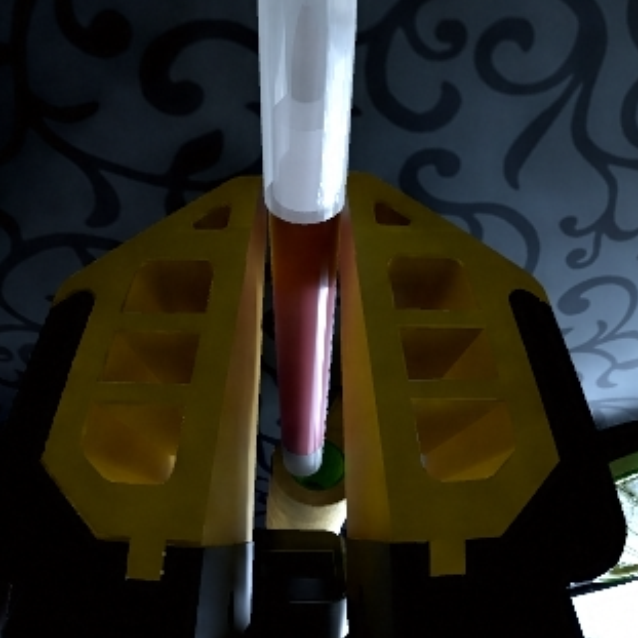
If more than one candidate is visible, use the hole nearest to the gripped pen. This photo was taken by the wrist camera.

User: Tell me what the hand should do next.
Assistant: Swing the gripped pen's rear end 4.2 deg right, pivoting on its leading end. Move the gripped pen 4.6 mm right. Then push it straight in.
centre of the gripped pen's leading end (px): [302, 460]
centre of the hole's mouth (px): [317, 463]
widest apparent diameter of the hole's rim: 52 px
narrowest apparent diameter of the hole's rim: 46 px
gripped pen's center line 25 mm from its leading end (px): [302, 420]
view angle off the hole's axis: 25.2 deg
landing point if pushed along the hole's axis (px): [301, 463]
